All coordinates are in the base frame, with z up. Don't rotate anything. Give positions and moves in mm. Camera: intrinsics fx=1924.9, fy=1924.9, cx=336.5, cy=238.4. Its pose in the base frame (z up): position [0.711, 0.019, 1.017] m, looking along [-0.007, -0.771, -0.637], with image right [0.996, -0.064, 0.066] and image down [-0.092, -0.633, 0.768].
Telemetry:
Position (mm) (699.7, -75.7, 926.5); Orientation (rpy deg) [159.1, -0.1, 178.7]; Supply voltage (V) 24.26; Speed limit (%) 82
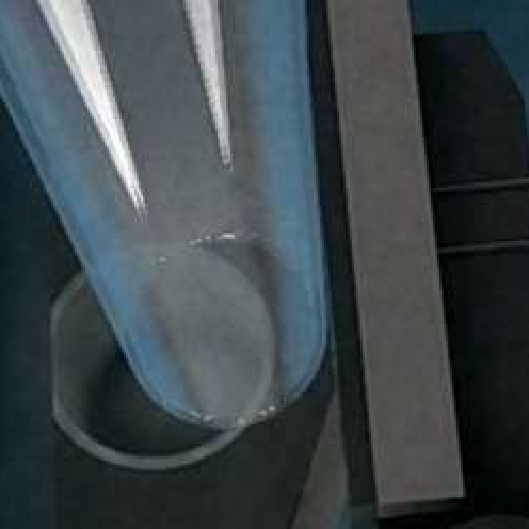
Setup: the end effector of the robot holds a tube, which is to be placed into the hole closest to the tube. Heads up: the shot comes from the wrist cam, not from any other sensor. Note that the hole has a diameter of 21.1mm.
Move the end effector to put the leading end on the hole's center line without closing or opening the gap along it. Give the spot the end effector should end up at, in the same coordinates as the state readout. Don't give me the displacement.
(692.6, -76.1, 927.6)
